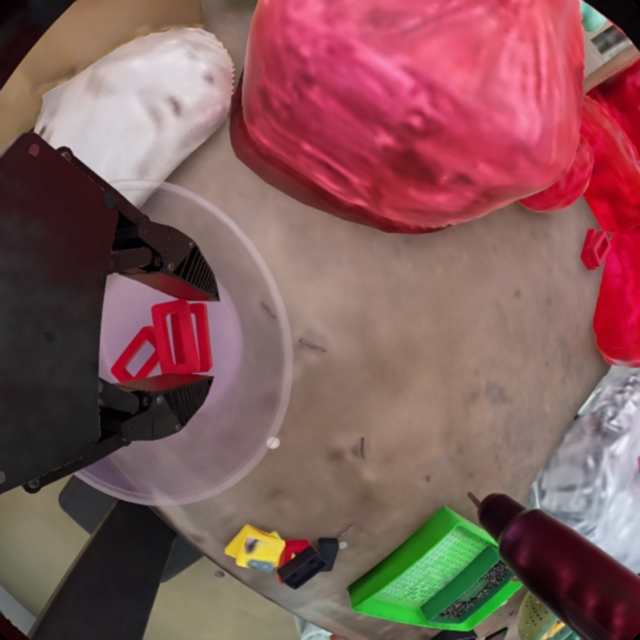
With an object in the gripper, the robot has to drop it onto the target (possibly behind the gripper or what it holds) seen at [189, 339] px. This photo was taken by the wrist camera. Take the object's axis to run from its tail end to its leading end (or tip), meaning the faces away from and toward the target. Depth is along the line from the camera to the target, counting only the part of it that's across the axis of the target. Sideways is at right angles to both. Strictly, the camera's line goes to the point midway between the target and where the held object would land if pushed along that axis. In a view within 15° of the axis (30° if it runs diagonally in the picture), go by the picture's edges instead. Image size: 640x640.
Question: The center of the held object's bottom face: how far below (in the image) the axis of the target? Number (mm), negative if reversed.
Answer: -3

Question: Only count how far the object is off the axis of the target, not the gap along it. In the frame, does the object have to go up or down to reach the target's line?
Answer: It has to go down in the frame.

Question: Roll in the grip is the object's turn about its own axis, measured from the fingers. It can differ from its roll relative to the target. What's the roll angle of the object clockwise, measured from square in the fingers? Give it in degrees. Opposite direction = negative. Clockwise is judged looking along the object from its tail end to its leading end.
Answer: -15

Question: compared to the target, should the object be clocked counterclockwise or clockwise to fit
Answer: clockwise

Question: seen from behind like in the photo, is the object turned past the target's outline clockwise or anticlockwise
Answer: anticlockwise

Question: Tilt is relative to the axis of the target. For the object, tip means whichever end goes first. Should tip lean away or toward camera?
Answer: toward

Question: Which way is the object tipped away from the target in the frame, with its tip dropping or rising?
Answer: dropping

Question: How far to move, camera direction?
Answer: 6 mm toward the camera.

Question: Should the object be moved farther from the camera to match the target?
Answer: No

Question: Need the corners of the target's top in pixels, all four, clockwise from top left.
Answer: [168, 305], [203, 302], [210, 372], [176, 374]

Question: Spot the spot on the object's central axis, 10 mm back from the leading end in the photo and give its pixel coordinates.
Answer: [173, 338]

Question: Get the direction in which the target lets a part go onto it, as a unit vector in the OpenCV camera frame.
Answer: [-0.15, -0.06, 0.99]

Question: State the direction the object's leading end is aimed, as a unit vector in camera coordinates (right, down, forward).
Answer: [-0.17, 0.08, 0.98]

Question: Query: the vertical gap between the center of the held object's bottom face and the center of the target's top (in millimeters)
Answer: 4

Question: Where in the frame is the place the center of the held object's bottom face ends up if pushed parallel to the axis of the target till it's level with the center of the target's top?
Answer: [179, 338]

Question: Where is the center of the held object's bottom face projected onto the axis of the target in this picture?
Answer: [187, 339]

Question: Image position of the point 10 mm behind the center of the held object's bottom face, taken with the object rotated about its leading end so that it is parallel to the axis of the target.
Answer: [172, 340]
